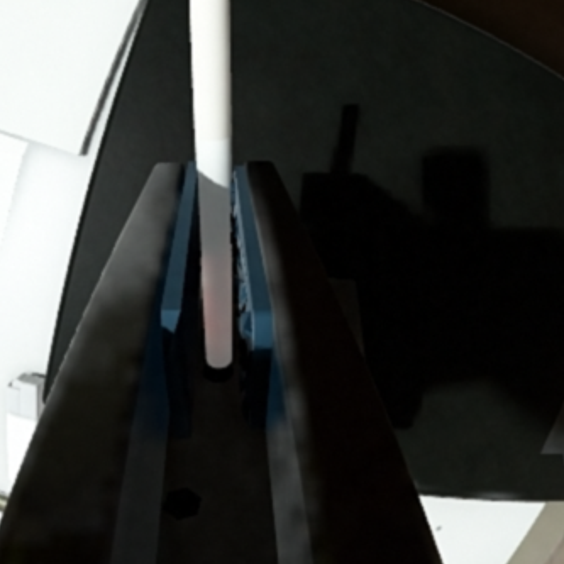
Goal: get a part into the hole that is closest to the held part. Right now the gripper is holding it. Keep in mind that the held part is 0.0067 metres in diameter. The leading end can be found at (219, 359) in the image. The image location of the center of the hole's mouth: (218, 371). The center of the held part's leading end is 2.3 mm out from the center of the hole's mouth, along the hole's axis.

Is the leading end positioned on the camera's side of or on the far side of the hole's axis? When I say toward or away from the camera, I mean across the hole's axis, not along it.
far side

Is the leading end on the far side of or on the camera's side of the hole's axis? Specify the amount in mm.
2.2 mm to the far side

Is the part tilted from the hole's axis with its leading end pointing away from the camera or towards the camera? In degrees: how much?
5° away

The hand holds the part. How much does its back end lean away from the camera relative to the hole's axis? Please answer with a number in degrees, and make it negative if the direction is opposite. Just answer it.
-5
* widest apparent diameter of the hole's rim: 32 px
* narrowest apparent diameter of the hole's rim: 22 px
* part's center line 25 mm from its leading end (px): (217, 287)
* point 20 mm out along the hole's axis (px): (216, 312)
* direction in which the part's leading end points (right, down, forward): [0.02, 0.82, 0.57]
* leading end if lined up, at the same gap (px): (217, 365)
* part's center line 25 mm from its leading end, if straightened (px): (217, 282)
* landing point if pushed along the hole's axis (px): (219, 365)
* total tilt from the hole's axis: 5°
